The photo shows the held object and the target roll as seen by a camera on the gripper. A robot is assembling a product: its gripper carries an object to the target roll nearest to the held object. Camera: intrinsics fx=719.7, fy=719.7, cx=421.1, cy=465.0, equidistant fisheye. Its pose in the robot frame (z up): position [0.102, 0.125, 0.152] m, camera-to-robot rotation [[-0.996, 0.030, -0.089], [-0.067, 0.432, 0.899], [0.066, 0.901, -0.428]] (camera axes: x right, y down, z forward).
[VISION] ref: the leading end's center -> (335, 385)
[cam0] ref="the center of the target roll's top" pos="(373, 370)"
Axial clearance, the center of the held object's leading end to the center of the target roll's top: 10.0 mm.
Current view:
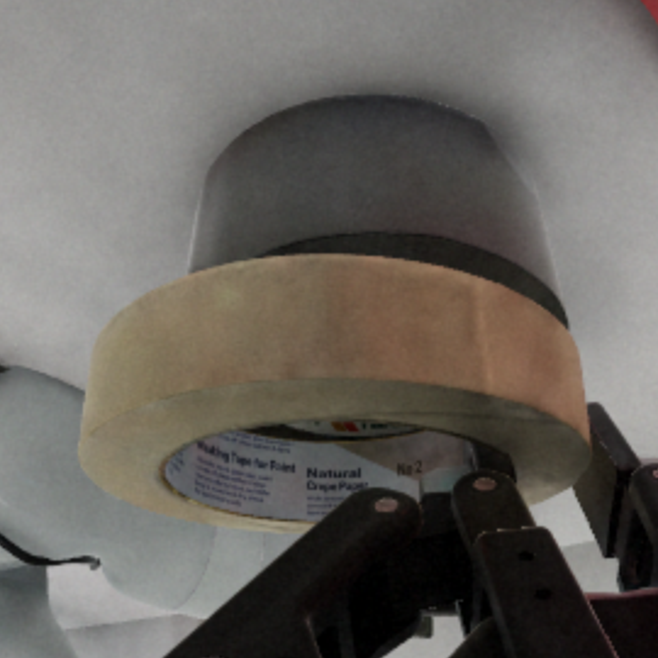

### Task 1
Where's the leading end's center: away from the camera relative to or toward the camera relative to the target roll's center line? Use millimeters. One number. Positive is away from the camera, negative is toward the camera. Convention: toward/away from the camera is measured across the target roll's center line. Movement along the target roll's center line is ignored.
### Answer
-9
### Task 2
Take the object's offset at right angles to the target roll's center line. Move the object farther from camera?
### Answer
Yes
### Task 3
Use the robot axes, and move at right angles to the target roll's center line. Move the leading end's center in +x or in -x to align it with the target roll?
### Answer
-x
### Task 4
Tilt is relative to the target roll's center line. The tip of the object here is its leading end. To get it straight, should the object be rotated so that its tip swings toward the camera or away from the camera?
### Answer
Away from the camera
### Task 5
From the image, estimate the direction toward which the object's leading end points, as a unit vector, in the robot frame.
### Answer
[-0.02, -0.15, -0.99]
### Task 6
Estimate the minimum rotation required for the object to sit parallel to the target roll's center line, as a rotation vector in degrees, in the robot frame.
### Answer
[8, -1, 0]
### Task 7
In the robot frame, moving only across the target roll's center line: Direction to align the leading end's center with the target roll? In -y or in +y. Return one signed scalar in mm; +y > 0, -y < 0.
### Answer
9
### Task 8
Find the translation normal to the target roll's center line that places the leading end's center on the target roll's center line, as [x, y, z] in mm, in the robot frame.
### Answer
[-9.4, 9.0, 0.0]
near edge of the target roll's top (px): (376, 230)
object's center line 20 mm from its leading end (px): (335, 465)
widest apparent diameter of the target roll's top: 398 px
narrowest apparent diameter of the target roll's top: 224 px
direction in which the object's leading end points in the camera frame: [-0.04, -0.96, 0.29]
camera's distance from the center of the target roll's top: 18.7 cm
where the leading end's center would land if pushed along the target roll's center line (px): (335, 351)
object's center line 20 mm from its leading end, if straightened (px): (336, 460)
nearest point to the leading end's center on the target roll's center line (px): (374, 403)
